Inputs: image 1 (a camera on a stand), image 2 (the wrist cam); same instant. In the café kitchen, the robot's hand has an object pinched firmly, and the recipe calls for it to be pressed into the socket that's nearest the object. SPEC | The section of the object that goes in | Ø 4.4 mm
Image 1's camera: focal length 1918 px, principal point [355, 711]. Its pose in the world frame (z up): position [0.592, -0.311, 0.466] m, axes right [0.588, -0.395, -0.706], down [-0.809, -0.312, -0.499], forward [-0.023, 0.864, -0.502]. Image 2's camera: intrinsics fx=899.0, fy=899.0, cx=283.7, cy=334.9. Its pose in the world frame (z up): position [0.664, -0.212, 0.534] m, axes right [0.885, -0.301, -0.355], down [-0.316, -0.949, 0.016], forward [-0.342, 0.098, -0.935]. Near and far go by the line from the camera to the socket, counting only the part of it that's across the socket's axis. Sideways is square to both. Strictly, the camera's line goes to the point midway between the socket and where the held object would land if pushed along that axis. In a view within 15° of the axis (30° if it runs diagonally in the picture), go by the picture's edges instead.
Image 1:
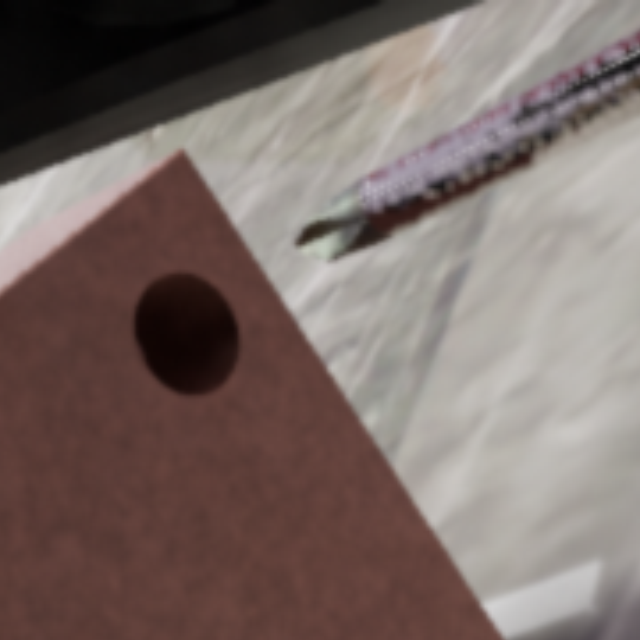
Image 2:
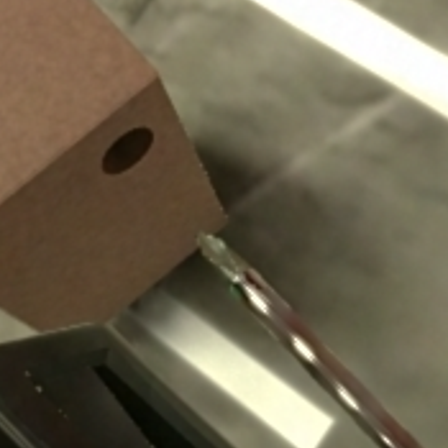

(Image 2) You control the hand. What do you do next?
Tilt the object's rear end 2.2° to the left and 2.1° further from the camera, pivoting on its leading end. Move the object 3.1 mm further from the camera. Then push it straight in.

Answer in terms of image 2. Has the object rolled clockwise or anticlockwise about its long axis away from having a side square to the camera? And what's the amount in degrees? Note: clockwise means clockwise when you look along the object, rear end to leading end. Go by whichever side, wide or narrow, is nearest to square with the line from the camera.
Hard to tell from this view: probably between 14.0° clockwise and 26.0° anticlockwise. A closer look or another angle would help.
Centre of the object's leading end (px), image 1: [301, 245]
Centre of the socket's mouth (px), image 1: [187, 334]
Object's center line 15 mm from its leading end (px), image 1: [436, 177]
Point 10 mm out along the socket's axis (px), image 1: [258, 306]
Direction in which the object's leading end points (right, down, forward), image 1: [-0.60, 0.10, 0.79]
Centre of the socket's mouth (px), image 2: [127, 151]
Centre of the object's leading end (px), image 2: [198, 234]
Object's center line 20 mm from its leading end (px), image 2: [290, 330]
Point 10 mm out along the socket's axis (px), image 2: [167, 196]
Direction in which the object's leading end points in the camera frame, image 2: [-0.66, -0.70, 0.27]
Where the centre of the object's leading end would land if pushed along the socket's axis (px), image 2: [120, 144]
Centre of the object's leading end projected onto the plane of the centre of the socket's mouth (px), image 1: [162, 304]

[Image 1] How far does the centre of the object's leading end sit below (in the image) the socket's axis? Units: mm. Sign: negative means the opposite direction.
-2.9
